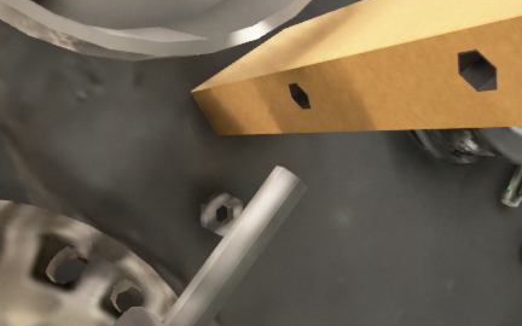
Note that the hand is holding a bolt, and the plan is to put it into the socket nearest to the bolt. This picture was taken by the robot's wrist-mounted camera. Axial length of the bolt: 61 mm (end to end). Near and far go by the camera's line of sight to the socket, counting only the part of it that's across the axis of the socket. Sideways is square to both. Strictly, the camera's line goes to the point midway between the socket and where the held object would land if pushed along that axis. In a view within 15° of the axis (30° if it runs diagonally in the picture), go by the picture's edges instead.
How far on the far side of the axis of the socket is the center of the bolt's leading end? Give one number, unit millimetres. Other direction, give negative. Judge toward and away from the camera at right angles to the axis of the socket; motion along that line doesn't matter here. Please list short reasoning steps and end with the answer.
Leading end at [292, 176], socket at [477, 71]
Gap along the axis ≈ 33.6 mm
Pushed straight in, it lands at [450, 54]
Its miss has a component of 8.9 px farther from the camera
Scale that way ≈ 4.27 px/mm
Offset = 8.9 / 4.27 = 2.1 mm
=> 2.1
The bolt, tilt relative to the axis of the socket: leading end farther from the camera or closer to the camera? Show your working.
If it were straight, the bolt would be seen about 69° from end-on
It's seen about 80° from end-on
Its rear end leans 80 - 69 = 11° farther from the camera, so its leading end points closer to the camera
=> closer
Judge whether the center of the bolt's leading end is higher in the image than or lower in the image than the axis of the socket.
higher
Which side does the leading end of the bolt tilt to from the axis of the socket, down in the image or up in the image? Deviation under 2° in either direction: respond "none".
up
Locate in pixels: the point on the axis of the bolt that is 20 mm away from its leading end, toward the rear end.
[206, 294]
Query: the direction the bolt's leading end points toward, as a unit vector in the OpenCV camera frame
[0.60, -0.78, 0.16]
